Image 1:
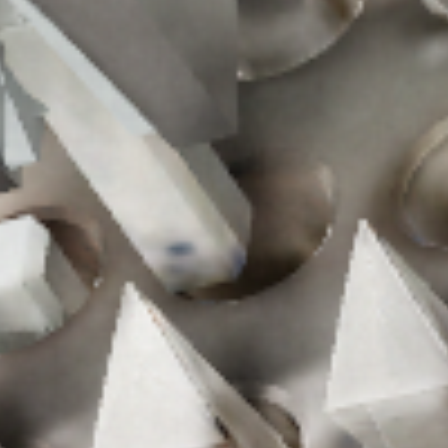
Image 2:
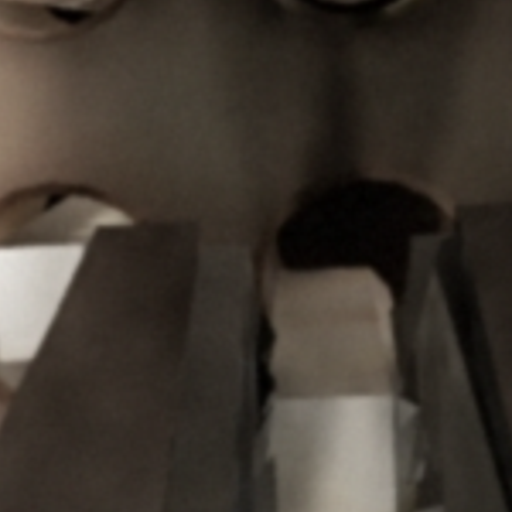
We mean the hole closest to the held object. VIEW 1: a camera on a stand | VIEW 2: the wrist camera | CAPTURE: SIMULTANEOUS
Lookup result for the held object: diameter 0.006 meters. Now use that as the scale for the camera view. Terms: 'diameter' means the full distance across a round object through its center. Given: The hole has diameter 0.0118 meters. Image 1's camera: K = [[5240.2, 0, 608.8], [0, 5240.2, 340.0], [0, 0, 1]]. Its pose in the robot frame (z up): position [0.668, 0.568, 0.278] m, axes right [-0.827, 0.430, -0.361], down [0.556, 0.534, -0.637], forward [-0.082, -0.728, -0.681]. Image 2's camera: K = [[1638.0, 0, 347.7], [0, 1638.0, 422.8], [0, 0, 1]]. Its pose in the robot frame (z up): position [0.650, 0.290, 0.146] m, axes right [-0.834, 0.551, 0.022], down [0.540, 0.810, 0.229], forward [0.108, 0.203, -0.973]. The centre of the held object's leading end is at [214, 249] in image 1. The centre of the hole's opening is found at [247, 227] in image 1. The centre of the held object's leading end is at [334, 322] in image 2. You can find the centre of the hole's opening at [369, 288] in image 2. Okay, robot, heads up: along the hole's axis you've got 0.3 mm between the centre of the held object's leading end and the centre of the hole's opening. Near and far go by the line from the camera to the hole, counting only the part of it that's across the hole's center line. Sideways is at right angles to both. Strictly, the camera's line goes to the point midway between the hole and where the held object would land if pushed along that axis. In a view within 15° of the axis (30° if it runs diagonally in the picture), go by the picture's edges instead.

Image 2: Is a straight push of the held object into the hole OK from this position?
Not yet. Tilt the held object's tail end 3 deg toward the top of the picture, pivoting on its leading end. Then slide it straight in.

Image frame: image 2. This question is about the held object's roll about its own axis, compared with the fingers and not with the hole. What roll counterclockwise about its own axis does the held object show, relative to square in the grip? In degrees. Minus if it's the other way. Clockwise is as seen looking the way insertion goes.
-1

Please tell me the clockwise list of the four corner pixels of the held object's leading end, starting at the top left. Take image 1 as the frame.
[177, 224], [260, 205], [252, 275], [169, 294]

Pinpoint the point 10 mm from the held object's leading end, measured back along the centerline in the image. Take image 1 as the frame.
[149, 154]

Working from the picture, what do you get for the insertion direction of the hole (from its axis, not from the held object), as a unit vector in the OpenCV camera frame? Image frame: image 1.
[0.36, 0.64, 0.68]

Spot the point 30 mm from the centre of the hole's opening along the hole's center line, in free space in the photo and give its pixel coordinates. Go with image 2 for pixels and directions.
[397, 409]

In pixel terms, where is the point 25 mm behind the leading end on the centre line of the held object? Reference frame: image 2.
[342, 458]

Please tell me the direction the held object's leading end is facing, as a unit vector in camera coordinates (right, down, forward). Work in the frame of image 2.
[-0.02, -0.28, 0.96]

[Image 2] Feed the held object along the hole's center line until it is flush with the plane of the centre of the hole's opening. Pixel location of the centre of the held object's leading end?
[334, 321]

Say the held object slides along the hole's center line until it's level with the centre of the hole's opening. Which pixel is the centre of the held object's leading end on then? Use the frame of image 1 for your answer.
[216, 252]
